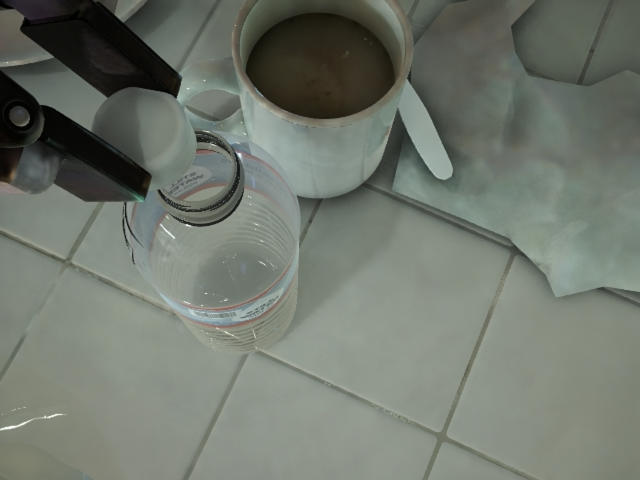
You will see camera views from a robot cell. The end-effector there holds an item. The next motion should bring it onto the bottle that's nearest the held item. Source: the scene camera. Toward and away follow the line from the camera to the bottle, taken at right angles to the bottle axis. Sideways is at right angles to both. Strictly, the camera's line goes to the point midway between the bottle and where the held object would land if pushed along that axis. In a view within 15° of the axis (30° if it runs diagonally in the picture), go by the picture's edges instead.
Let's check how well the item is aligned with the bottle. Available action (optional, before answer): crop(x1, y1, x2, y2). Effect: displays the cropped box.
crop(10, 50, 260, 300)
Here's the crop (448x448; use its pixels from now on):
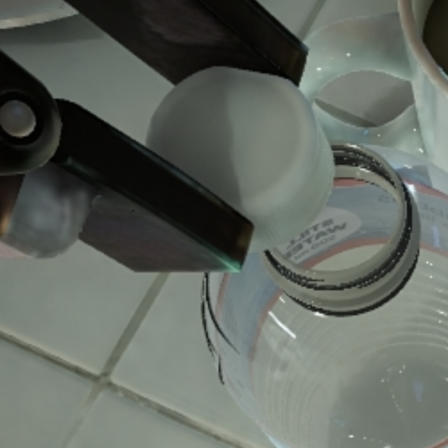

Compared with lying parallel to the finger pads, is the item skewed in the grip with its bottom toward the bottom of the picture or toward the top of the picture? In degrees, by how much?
up, 1 deg

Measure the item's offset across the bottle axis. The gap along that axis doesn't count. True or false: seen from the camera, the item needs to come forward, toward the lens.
True

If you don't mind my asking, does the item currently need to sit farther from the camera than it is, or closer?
closer

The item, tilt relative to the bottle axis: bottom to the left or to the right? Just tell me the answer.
right

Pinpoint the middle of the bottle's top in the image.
(330, 206)

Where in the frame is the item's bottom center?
(250, 174)

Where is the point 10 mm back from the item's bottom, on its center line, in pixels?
(234, 146)

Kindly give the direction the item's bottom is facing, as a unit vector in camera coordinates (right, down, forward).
[0.01, 0.30, 0.96]

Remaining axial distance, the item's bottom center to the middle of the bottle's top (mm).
10.3 mm
